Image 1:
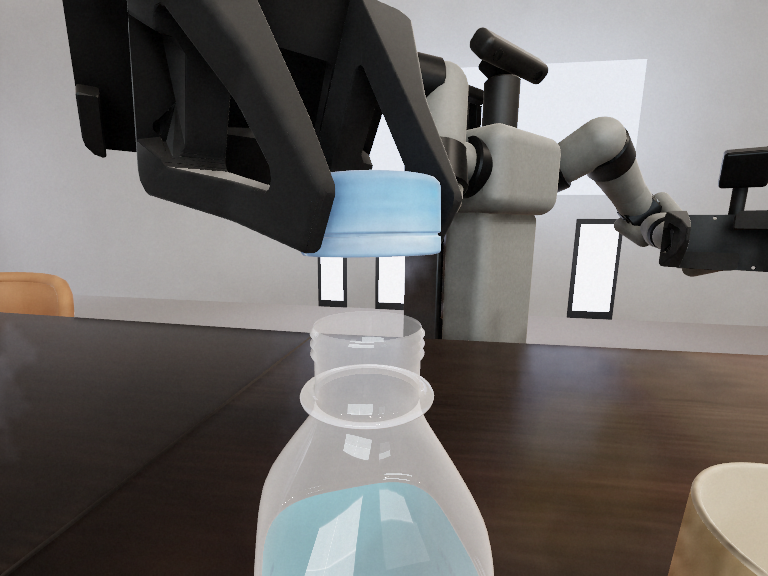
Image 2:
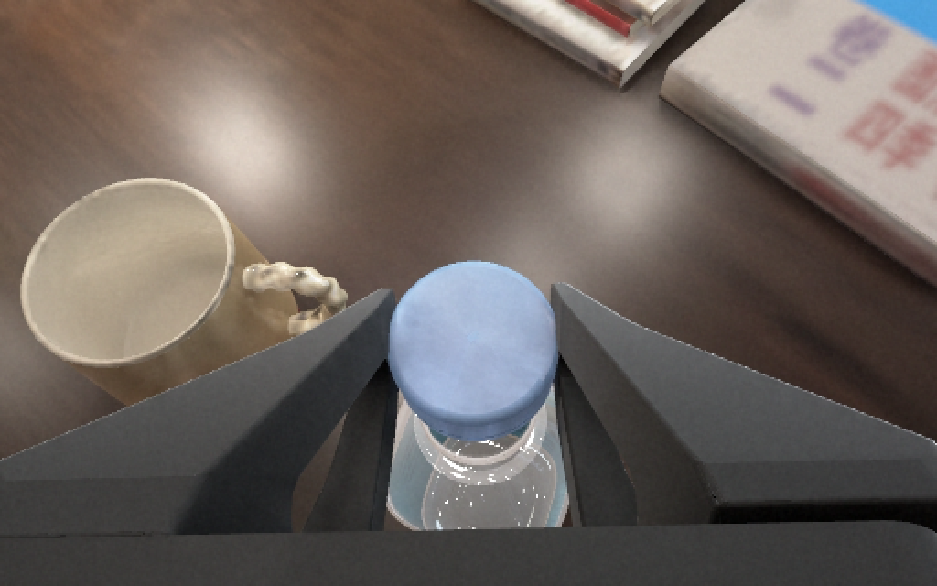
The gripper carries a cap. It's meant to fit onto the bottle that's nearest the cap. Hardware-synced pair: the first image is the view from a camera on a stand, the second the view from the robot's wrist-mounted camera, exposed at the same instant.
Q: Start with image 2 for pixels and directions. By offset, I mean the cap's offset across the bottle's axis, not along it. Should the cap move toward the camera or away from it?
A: toward
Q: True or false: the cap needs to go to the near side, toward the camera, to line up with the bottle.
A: True
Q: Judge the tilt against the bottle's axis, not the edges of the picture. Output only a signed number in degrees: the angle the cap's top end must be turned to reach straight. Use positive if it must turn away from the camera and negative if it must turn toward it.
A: 3
